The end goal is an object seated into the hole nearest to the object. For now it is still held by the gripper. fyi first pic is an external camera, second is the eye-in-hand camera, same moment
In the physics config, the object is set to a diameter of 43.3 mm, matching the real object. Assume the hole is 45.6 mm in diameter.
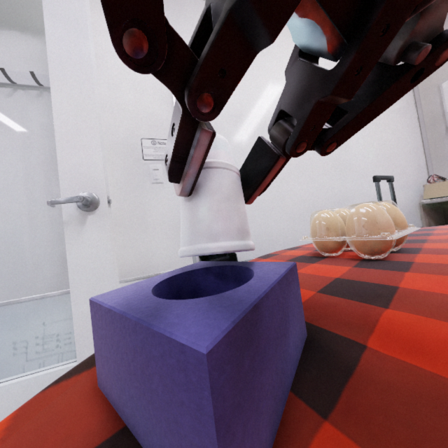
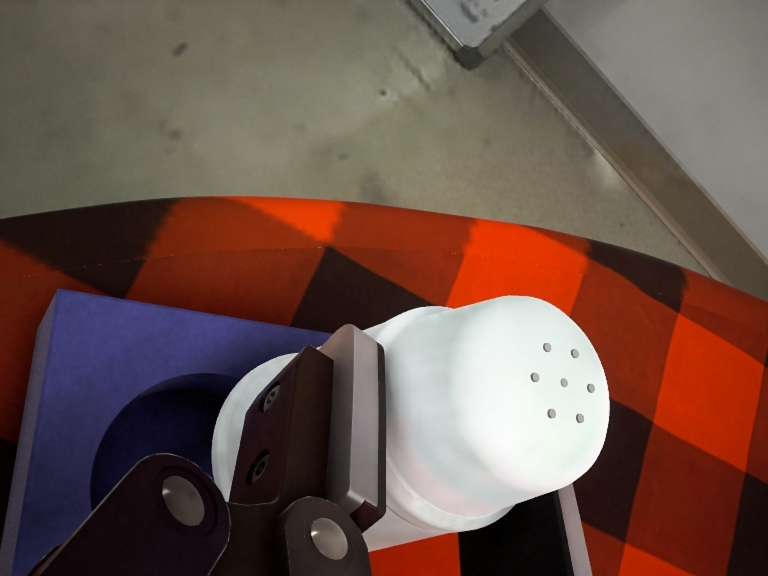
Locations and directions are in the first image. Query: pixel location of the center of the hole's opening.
[205, 277]
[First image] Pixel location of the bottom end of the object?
[217, 254]
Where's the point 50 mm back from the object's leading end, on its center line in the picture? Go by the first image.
[210, 173]
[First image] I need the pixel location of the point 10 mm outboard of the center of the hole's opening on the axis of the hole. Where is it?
[202, 256]
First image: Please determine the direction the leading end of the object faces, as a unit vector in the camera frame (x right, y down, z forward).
[0.09, 0.98, -0.18]
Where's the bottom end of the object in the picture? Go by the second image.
[308, 458]
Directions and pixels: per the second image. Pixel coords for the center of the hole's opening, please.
[207, 483]
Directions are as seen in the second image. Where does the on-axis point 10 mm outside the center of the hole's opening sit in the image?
[222, 479]
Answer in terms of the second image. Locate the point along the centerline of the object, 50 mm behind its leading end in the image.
[462, 413]
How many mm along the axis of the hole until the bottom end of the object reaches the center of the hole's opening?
7.5 mm
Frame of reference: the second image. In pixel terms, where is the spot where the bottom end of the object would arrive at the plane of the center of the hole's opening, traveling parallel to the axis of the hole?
[295, 462]
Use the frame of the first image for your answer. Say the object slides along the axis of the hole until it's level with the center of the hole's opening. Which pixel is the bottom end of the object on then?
[219, 267]
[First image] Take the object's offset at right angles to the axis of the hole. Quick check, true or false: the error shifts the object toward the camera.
False
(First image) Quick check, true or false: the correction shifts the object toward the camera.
True
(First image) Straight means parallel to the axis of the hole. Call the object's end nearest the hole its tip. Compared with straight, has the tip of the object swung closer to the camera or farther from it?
closer
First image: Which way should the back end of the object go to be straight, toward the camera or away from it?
Toward the camera, by 8°.
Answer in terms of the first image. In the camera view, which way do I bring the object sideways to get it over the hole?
To the left
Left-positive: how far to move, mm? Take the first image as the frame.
7.9 mm
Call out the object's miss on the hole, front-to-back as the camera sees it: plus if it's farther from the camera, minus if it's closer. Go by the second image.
+19.2 mm
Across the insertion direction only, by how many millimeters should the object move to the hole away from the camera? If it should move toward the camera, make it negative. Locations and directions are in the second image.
-19.2 mm
